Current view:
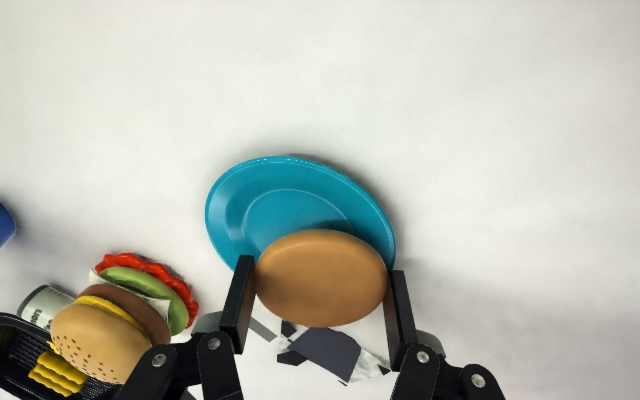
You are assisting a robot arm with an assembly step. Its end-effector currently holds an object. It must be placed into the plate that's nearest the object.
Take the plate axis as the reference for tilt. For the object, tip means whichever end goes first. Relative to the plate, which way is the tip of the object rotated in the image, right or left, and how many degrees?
Left, 11.5 degrees
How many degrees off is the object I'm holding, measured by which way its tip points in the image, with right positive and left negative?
-11.5°
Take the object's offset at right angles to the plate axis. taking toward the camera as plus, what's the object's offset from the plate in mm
-6.8 mm
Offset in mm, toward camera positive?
-6.8 mm
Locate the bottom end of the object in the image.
[320, 274]
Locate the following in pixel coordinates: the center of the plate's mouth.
[294, 244]
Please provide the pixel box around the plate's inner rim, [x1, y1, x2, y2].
[211, 168, 384, 302]
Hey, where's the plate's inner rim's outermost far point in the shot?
[279, 295]
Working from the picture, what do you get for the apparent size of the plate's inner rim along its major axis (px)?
178 px
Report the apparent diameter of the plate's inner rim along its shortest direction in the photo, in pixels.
124 px
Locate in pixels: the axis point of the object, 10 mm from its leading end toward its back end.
[320, 290]
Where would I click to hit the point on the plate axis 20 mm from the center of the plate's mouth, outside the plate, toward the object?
[282, 273]
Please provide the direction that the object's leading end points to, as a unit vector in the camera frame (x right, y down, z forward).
[0.02, -0.59, 0.81]
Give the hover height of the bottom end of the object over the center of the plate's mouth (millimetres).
7.2 mm
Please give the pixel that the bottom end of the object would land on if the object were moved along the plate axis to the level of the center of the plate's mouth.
[323, 264]
